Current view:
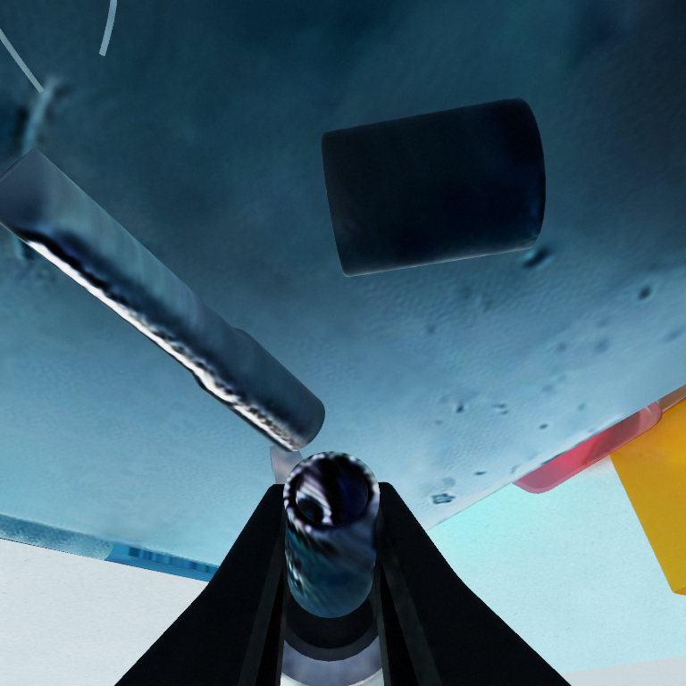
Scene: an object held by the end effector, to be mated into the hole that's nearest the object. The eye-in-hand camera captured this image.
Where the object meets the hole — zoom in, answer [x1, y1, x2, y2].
[190, 426, 450, 686]
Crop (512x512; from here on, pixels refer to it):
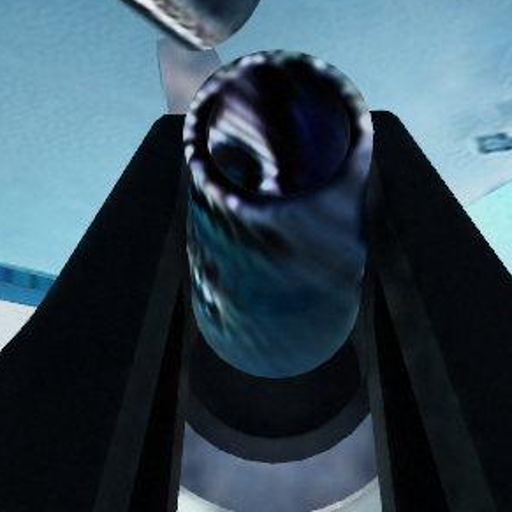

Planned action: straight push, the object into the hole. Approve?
No. Shift the object 0.2 cm farther from the camera. Then slide it straight in.

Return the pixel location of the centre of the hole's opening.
(275, 330)

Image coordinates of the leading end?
(276, 290)

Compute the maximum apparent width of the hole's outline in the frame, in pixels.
203

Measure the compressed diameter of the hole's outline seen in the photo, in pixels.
193

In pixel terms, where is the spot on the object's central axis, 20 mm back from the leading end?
(277, 198)

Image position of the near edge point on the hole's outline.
(270, 438)

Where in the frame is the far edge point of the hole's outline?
(279, 236)

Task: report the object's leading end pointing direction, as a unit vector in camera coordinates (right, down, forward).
[-0.02, 0.73, 0.68]

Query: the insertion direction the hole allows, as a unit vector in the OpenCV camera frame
[-0.04, 0.71, 0.70]

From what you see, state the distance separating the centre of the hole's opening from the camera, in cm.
13.9 cm

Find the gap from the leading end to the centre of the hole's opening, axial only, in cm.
1.8

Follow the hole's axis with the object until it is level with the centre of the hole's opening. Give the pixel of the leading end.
(273, 350)
